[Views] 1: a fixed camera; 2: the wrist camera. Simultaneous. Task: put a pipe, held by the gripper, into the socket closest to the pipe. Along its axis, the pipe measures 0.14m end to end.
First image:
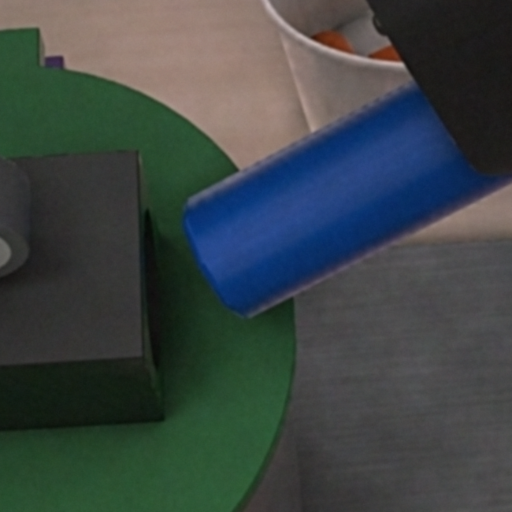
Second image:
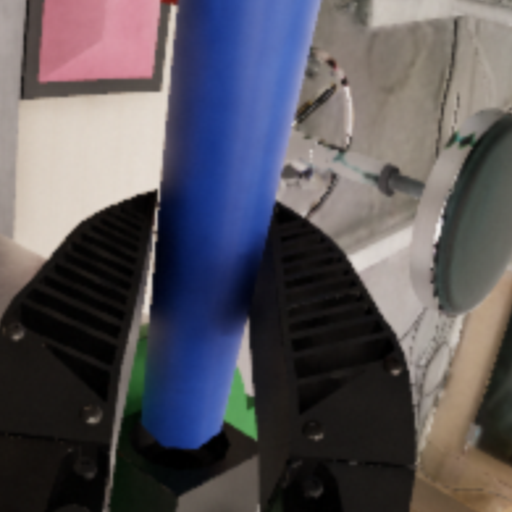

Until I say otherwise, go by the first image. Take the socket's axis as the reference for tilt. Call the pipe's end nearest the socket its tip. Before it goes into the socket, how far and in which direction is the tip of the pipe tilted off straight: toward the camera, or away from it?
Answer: 10° away from the camera

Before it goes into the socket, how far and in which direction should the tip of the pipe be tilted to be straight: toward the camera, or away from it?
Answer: 10° toward the camera

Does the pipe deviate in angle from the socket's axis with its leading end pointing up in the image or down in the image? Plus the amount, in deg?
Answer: Down, 23 degrees
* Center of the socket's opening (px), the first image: x=151, y=289
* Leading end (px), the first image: x=211, y=262
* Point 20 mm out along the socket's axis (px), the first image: x=263, y=282
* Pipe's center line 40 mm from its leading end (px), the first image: x=411, y=157
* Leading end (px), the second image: x=181, y=416
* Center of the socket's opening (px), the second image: x=179, y=439
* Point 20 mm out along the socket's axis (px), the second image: x=187, y=380
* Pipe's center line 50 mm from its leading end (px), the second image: x=199, y=299
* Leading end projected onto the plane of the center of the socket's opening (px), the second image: x=177, y=448
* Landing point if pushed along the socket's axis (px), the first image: x=149, y=266
